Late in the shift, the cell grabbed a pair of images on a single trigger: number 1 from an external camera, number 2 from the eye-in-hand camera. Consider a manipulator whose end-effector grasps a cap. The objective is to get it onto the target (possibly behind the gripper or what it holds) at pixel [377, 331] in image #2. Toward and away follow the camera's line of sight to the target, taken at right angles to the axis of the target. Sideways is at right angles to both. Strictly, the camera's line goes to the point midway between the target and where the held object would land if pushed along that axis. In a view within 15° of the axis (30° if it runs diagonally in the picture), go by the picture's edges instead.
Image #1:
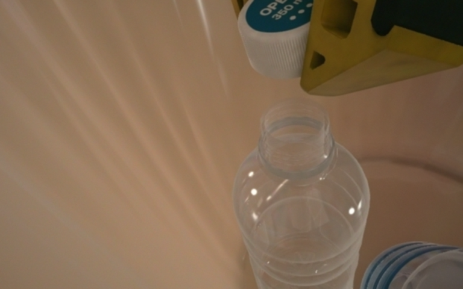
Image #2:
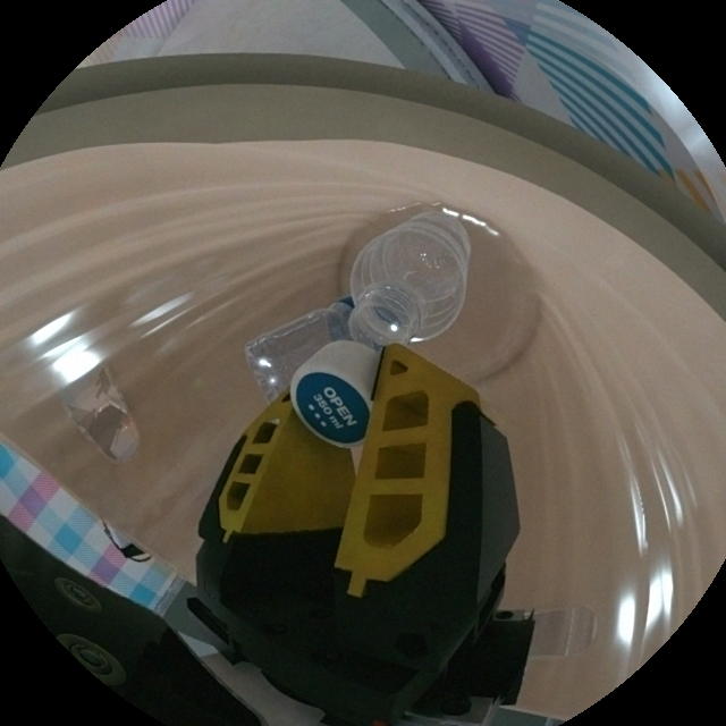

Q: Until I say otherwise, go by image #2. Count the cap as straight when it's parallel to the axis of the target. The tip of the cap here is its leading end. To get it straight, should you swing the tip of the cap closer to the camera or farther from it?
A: closer

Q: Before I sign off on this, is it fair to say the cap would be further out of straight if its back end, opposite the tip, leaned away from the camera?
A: No

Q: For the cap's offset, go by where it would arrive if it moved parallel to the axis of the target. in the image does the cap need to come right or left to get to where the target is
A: left

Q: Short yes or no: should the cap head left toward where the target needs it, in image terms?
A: Yes

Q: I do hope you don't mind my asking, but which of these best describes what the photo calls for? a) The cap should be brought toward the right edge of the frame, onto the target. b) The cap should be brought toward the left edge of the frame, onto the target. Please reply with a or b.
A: b

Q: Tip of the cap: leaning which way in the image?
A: Right

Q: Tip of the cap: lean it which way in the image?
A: Left

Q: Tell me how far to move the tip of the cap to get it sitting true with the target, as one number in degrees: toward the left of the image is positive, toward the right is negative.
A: 6°
